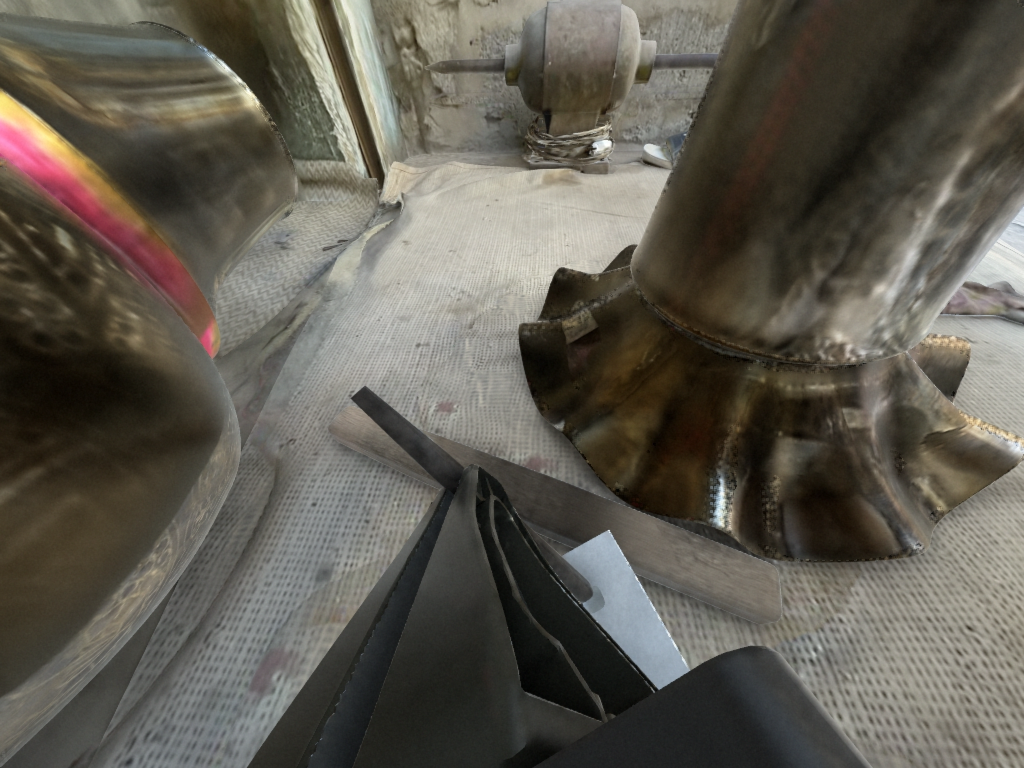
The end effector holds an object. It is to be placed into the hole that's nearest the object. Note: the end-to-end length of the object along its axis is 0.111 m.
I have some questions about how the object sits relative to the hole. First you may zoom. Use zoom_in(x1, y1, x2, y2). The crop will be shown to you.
zoom_in(520, 540, 620, 640)
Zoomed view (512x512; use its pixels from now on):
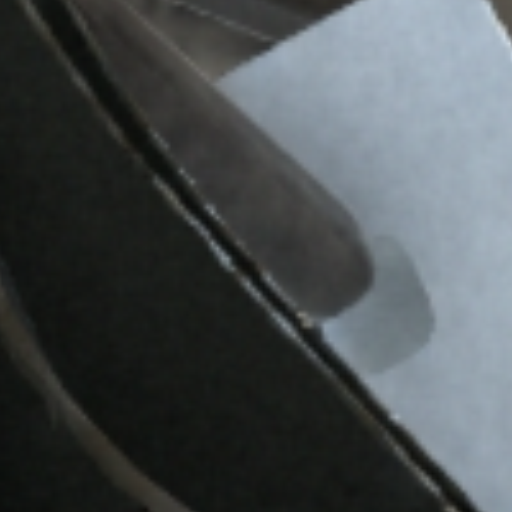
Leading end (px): x=335, y=269
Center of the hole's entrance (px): x=371, y=304
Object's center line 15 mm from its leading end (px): x=223, y=170
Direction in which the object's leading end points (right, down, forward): [0.62, 0.70, 0.35]
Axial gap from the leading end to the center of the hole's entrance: 3.7 mm

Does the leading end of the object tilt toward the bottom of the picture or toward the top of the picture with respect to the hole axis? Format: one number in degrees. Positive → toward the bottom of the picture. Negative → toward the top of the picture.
8

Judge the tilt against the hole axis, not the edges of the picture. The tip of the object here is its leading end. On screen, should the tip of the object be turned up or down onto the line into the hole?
up

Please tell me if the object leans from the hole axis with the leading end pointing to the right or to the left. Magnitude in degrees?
12 degrees right

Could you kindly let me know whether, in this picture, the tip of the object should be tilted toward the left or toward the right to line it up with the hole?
The tip should be tilted toward the left.

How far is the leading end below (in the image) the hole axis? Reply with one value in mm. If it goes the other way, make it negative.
-1.4

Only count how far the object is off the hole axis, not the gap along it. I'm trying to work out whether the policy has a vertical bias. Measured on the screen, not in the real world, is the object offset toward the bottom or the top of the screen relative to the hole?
Top
